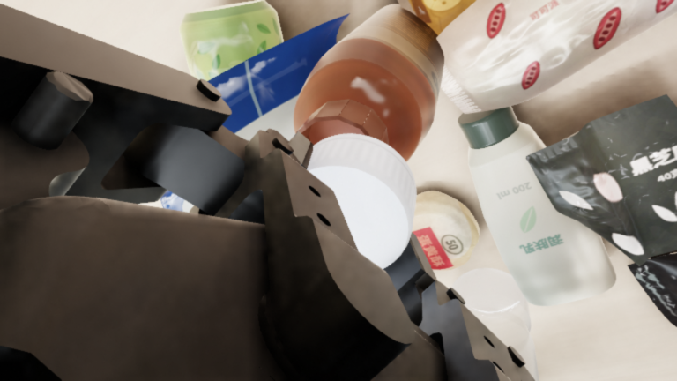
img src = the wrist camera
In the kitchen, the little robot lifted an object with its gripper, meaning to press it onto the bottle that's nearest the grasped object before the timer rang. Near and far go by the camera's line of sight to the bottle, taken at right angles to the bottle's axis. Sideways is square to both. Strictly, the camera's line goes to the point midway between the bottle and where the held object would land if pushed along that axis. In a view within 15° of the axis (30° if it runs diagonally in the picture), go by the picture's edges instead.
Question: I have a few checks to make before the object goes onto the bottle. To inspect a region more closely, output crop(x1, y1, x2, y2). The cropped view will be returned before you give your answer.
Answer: crop(240, 70, 470, 300)
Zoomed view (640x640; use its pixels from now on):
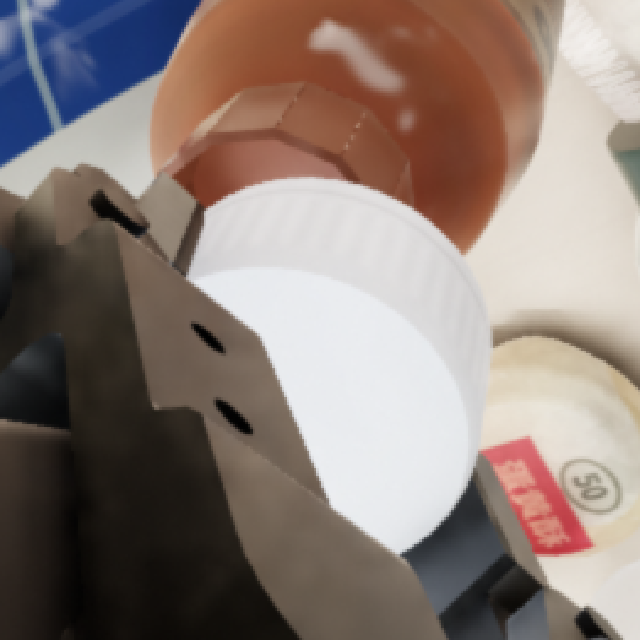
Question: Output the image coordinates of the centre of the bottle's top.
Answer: x=265, y=251
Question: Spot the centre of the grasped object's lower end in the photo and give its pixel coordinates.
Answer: x=321, y=329
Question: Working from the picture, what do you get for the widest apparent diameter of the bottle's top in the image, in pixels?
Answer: 261 px
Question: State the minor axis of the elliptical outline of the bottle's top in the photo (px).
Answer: 221 px
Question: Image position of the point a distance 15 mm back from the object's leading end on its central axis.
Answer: x=295, y=400
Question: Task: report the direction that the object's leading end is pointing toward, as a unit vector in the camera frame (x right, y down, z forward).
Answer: [0.21, -0.49, 0.84]
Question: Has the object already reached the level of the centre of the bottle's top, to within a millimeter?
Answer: no
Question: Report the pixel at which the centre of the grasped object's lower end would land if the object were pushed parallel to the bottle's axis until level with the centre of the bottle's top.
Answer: x=348, y=269
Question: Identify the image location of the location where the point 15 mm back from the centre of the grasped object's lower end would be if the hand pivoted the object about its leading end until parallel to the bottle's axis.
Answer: x=289, y=400
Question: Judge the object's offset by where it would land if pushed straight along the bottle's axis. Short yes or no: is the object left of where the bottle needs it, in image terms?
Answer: No
